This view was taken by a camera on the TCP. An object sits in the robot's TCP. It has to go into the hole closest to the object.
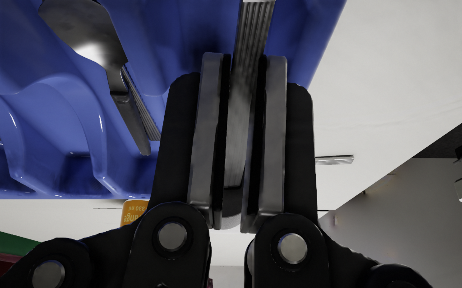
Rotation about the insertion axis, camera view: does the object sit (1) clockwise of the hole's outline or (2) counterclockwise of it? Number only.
2
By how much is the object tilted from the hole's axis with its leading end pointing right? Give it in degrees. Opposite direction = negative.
-1
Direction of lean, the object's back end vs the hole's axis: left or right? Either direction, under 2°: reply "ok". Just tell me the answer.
ok
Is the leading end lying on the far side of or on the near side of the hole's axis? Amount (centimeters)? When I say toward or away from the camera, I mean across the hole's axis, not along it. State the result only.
0.20 cm to the near side
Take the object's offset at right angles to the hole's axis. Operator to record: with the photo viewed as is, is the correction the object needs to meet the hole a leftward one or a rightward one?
Leftward
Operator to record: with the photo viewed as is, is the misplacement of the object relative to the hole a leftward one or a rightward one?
Rightward
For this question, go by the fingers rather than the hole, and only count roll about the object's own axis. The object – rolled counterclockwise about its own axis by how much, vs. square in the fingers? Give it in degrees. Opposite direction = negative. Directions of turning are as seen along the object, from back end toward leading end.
11
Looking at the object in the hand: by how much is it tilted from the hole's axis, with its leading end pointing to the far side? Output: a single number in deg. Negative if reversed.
-1
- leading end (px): [226, 186]
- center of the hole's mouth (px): [223, 183]
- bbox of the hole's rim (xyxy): [205, 177, 242, 189]
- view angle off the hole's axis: 18°
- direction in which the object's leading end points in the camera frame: [-0.06, 0.44, 0.90]
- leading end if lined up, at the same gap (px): [223, 182]
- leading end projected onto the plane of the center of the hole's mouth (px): [226, 187]
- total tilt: 2°
